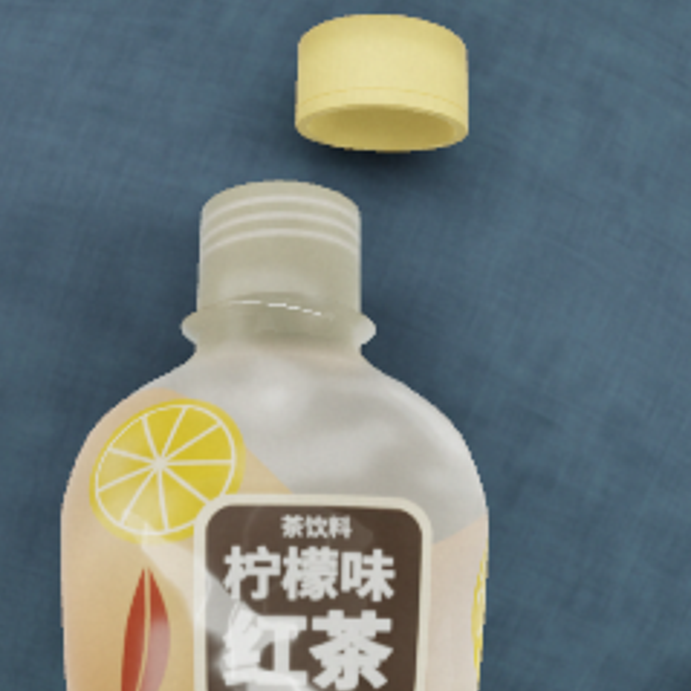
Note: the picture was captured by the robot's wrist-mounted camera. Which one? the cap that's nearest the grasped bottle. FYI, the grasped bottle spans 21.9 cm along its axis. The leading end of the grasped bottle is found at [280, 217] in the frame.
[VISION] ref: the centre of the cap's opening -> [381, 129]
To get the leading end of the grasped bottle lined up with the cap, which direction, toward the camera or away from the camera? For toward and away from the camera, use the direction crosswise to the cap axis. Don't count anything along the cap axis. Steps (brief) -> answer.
Leading end at [280, 217], cap at [381, 129]
Gap along the axis ≈ 20.8 mm
Pushed straight in, it lands at [282, 105]
Its miss has a component of 22.7 px toward the camera
Scale that way ≈ 1.66 px/mm
Offset = 22.7 / 1.66 = 13.7 mm
=> Away
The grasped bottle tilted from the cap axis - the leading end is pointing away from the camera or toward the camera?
Away
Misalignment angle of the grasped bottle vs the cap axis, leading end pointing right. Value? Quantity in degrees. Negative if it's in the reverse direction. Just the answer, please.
-1
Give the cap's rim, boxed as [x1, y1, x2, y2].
[308, 107, 456, 148]
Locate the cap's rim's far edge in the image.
[377, 148]
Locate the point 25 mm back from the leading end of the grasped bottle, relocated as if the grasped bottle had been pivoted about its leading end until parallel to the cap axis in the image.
[278, 360]
